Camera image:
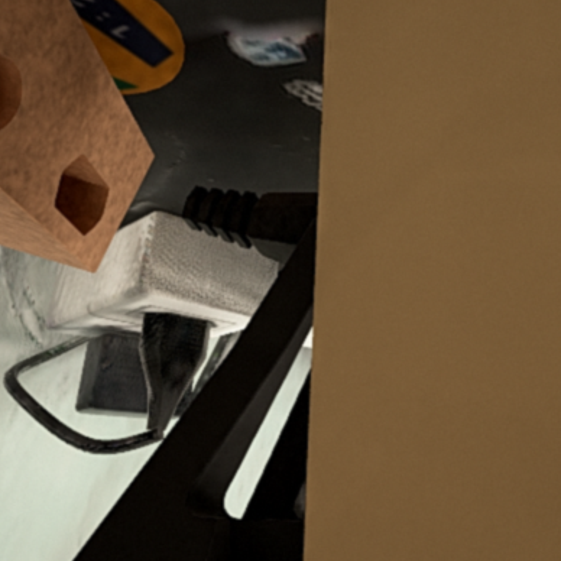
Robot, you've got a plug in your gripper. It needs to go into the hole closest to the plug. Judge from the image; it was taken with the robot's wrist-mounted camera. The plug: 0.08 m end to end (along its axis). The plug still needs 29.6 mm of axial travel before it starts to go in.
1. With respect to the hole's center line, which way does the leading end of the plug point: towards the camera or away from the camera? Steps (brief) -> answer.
Leading end at [194, 207]
20 mm back along its center line: [267, 225]
If it were straight, that would be at [270, 230]
The difference has a component of 3.2 px towards the camera
At about 0.91 px/mm, that's 3.2 / 0.91 = 3.5 mm
Its back end leans asin(3.5 / 20) = 10° that way, so its leading end points away from the camera
Answer: Away

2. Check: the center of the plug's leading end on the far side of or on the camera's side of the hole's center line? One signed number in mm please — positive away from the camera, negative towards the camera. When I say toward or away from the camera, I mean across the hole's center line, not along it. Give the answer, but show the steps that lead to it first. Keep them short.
Leading end at [194, 207], hole at [83, 196]
Gap along the axis ≈ 29.6 mm
Pushed straight in, it lands at [82, 174]
Its miss has a component of 8.6 px towards the camera
Scale that way ≈ 2.13 px/mm
Offset = 8.6 / 2.13 = 4.0 mm
Answer: -4.0

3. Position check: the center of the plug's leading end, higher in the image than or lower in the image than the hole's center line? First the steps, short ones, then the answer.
Leading end at [194, 207], hole at [83, 196]
Gap along the axis ≈ 29.6 mm
Pushed straight in, it lands at [82, 174]
Its miss has a component of 20.9 px up in the image
Scale that way ≈ 3.94 px/mm
Offset = 20.9 / 3.94 = 5.3 mm
Answer: Higher

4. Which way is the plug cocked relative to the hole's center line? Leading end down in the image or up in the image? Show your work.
Leading end at [194, 207]
20 mm back along its center line: [267, 225]
If it were straight, that would be at [270, 230]
The difference has a component of 4.1 px up in the image
At about 4.04 px/mm, that's 4.1 / 4.04 = 1.0 mm
Its back end leans asin(1.0 / 20) = 3° that way, so its leading end points down in the image
Answer: Down
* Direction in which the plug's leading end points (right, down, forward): [-0.96, -0.22, 0.18]
